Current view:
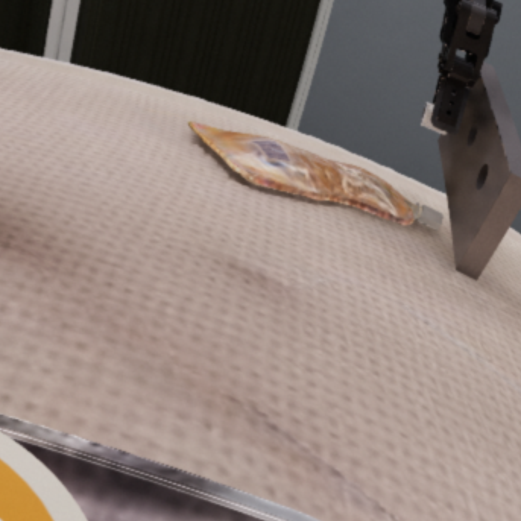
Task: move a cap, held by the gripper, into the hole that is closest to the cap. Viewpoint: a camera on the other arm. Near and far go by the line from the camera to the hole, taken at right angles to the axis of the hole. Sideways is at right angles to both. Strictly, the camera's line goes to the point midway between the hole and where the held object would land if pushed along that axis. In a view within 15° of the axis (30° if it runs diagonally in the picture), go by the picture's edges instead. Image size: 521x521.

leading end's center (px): (449, 124)
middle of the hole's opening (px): (472, 135)
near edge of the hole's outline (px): (475, 136)
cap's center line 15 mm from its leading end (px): (430, 116)
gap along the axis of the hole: 19.8 mm
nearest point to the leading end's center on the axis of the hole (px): (449, 123)
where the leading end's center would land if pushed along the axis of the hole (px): (472, 135)
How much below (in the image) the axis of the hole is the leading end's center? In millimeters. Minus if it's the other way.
0.3
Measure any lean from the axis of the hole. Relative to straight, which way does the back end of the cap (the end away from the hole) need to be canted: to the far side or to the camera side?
Camera side
